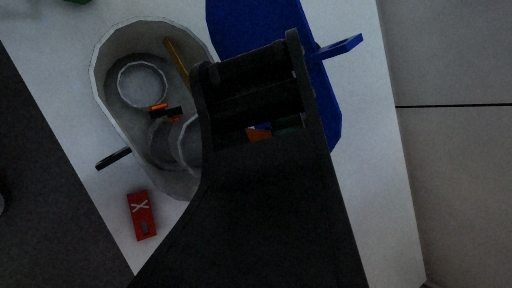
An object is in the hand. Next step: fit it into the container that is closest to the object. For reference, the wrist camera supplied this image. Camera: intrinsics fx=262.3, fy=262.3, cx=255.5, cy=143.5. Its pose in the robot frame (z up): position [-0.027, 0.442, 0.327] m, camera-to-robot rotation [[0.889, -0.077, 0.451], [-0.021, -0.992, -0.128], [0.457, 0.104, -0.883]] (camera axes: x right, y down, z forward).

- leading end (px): (199, 140)
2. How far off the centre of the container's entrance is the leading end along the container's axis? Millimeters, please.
Can't tell exactly when looking along the axis: roughly 71 to 100 mm. A look from the side would settle it.
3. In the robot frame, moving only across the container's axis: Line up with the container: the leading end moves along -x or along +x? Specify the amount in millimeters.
1.7 mm -x
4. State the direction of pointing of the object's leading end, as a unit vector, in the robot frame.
[0.01, -0.01, -1.00]
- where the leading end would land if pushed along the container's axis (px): (180, 133)
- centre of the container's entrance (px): (179, 144)
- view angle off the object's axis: 15°
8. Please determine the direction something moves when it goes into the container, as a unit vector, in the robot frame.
[0.00, 0.00, -1.00]
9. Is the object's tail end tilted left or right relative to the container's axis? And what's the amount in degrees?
0°
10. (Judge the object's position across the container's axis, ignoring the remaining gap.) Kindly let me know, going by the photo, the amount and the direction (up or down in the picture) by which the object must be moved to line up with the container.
Down, 10.9 mm
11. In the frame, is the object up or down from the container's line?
It's up from the line in the frame.
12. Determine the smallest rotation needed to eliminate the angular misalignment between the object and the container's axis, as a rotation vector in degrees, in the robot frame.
[1, 0, 0]
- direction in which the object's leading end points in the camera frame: [-0.45, -0.09, 0.89]
